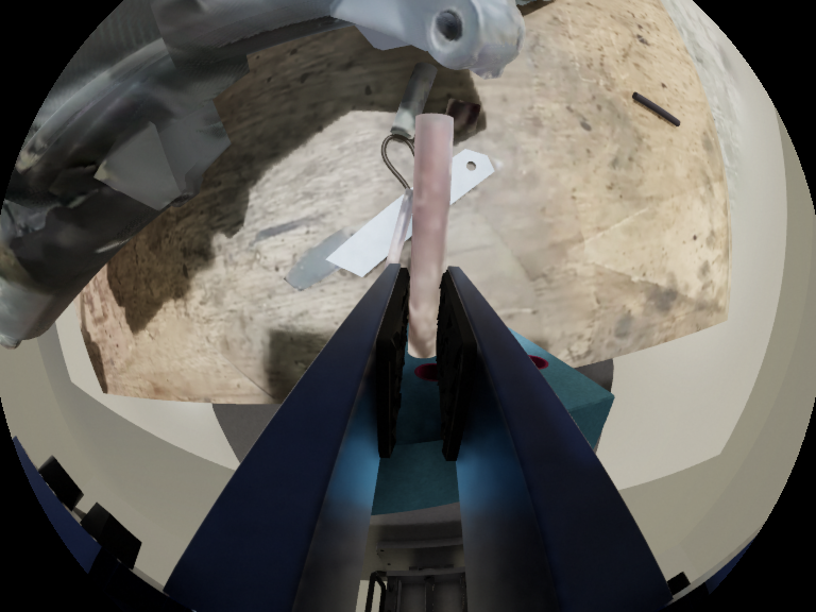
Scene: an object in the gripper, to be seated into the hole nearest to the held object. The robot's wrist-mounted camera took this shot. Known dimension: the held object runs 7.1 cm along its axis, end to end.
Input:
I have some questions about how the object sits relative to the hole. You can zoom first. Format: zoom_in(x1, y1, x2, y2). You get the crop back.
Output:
zoom_in(340, 250, 530, 440)
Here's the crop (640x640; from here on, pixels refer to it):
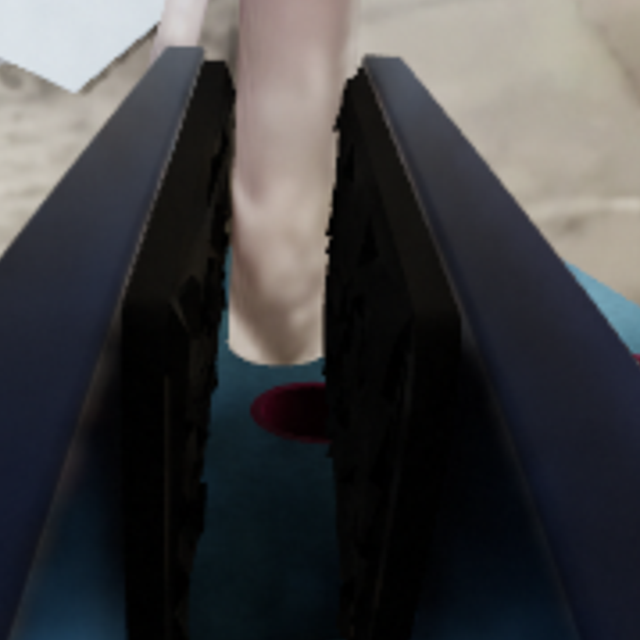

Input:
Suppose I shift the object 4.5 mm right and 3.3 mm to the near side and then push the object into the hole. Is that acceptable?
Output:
Not yet. Tilt the object's rear end 8.5 degrees to the far side, pivoting on its leading end. Then make that move, and push it straight in.

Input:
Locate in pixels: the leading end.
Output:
[281, 340]

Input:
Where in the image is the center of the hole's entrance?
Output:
[321, 412]

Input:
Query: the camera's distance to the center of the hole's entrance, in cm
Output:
9.4 cm

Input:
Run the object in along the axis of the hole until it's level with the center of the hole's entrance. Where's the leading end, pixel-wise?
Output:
[277, 393]

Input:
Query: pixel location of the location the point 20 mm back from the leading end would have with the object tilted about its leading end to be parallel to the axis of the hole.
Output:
[294, 138]

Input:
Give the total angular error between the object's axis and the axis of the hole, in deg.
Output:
8.5
